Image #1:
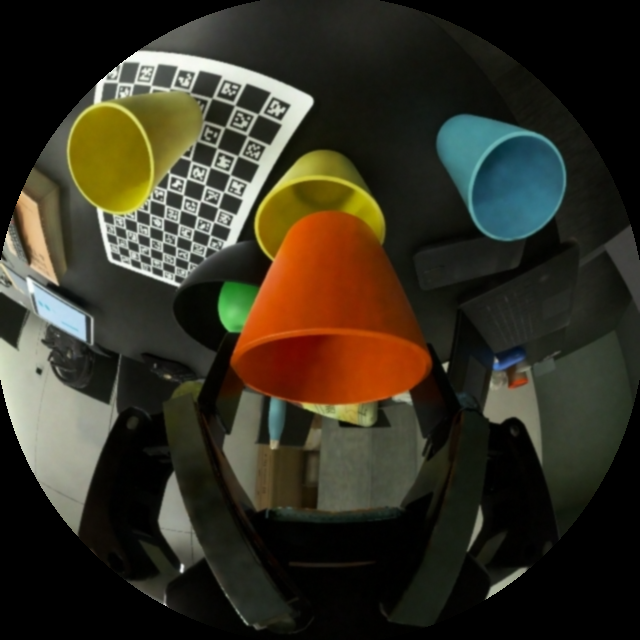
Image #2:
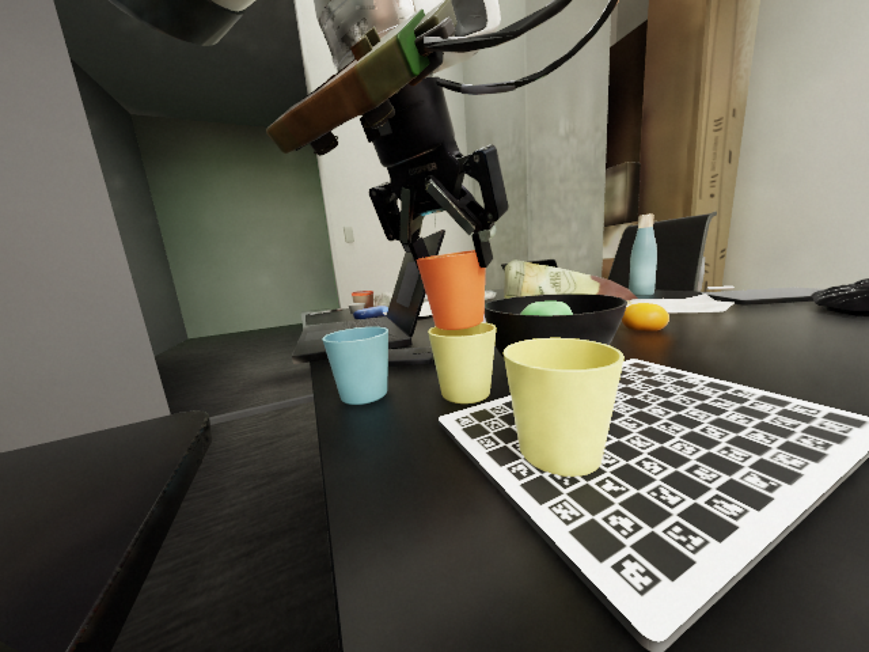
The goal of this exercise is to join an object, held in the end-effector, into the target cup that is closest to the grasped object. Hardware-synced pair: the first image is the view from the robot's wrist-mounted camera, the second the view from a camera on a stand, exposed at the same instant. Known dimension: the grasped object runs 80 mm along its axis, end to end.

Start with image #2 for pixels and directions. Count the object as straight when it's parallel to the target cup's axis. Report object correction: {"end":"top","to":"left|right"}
{"end":"top","to":"right"}

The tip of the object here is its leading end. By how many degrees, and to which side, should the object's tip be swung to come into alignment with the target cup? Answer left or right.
3.4 degrees, left

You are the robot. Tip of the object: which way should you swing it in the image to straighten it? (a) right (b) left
b

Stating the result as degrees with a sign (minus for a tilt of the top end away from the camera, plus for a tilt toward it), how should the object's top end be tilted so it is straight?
-4.1°

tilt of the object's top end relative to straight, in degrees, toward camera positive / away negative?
+4.1°

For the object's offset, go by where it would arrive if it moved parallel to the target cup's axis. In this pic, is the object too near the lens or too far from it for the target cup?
Too far

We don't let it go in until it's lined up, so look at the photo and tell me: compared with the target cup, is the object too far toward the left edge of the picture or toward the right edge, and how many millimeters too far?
Toward the left edge, 2.3 mm

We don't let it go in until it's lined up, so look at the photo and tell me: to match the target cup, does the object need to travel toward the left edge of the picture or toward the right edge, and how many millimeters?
Toward the right edge, 2.3 mm

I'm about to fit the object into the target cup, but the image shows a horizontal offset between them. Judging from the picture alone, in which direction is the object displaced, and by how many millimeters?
Left, 2.3 mm.
